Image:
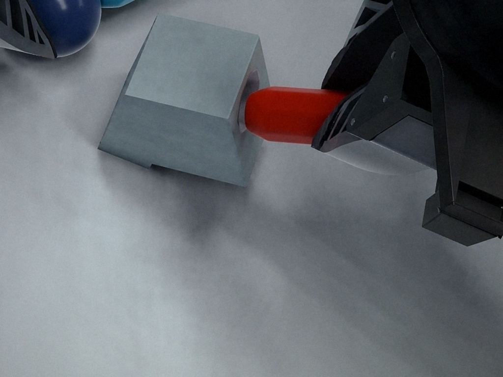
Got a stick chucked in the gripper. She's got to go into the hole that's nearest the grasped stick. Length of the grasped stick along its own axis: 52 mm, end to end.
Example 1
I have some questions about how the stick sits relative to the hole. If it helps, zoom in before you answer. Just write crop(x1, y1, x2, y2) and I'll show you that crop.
crop(220, 50, 350, 180)
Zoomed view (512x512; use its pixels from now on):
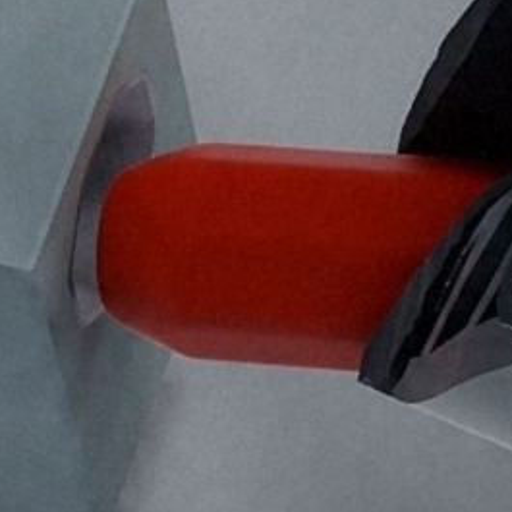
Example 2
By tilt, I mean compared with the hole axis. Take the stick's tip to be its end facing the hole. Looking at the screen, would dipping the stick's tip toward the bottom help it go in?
No
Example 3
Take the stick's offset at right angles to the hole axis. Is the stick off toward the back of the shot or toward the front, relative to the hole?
Toward the front
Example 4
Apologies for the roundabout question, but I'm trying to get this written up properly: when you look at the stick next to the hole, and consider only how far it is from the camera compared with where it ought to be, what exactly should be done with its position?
Move it farther from the camera
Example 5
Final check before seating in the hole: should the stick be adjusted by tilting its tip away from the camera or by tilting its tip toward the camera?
It should be adjusted by tilting its tip 2° toward the camera.
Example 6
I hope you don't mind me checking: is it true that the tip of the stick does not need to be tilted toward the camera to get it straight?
No
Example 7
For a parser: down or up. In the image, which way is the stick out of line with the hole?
down
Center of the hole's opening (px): (114, 198)
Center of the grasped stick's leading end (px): (116, 244)
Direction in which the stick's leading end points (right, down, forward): [-0.96, -0.08, 0.28]
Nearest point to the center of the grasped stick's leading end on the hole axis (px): (132, 203)
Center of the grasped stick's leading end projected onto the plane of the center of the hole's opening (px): (97, 240)
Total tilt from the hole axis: 9°
